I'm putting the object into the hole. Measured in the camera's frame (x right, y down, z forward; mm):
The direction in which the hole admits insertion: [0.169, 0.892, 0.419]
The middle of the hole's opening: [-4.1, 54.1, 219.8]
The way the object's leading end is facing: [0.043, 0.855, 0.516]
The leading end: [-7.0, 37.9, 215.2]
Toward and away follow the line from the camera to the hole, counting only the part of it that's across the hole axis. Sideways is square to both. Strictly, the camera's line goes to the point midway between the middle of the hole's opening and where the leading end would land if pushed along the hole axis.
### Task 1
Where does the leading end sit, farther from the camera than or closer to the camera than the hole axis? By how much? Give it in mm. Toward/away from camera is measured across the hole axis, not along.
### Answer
Farther, 2.7 mm

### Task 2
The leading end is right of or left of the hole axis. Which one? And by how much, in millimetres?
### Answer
Right, 0.5 mm

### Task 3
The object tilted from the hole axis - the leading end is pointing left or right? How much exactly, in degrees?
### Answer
Left, 6 degrees

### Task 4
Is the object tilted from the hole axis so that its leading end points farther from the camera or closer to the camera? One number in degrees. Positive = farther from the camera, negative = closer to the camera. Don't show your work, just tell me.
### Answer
7
